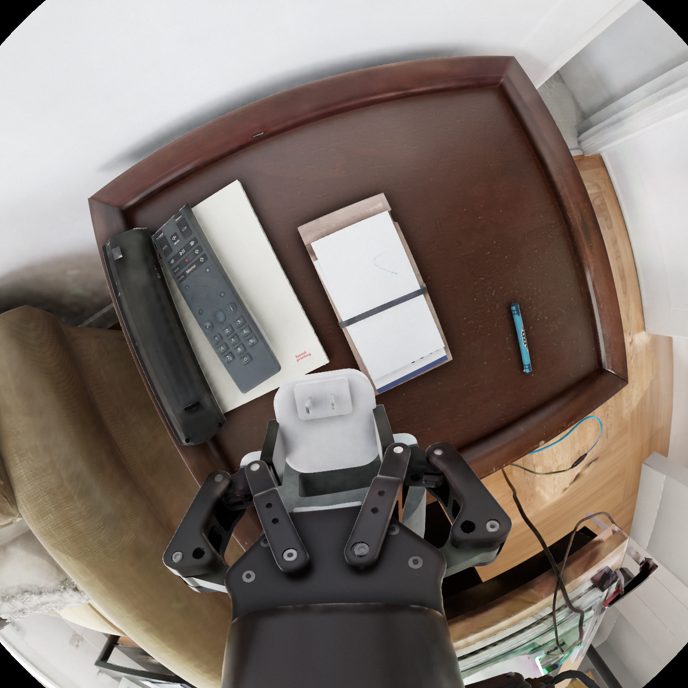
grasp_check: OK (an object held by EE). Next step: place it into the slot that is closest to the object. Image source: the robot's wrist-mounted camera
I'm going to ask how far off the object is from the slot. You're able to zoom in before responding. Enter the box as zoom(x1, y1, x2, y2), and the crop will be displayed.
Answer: zoom(240, 330, 450, 540)
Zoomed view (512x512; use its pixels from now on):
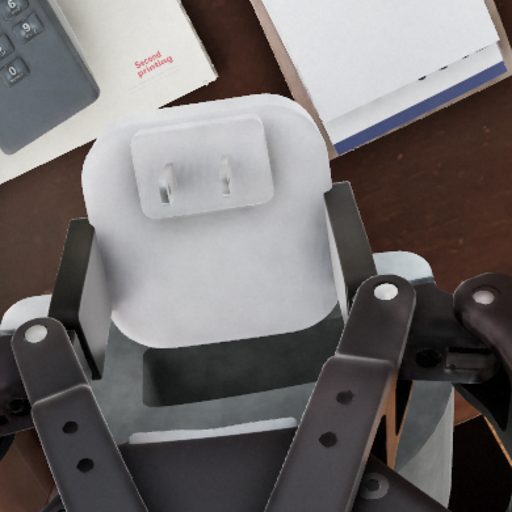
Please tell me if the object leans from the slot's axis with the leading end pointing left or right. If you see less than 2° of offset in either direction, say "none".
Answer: left
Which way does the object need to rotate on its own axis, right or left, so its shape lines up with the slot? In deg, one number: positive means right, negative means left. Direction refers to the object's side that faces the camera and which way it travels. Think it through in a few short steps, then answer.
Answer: Across its leading end, its midline runs from [149, 333] to [313, 313]
Matched to the slot, that would run from [149, 334] to [313, 312]
So it's rolled about 2° left
Final answer: 2
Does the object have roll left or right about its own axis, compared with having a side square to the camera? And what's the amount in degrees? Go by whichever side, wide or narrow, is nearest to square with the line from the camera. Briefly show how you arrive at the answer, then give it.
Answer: Across its leading end, its midline runs from [149, 333] to [313, 313]
Square to the camera, that would run from [149, 337] to [312, 309]
So it's rolled about 5° left
Final answer: 5° left
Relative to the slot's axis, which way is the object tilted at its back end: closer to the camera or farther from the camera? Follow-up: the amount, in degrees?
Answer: 14° farther
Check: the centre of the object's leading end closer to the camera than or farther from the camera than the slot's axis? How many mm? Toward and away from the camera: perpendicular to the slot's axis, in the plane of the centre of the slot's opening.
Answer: 3.0 mm farther
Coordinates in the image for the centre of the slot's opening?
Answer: [254, 362]
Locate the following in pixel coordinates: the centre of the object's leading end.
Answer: [231, 324]
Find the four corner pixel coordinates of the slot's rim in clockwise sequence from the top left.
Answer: [143, 348], [358, 313], [376, 371], [141, 409]
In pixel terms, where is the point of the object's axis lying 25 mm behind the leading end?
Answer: [216, 240]
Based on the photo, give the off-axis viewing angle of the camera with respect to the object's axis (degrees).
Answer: 61
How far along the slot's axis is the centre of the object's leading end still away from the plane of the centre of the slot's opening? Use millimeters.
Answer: 13.0 mm
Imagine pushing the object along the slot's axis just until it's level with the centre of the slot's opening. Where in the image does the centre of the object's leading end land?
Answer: [239, 357]
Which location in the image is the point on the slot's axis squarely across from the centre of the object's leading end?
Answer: [247, 329]
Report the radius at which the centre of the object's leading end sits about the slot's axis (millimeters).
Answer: 4.9
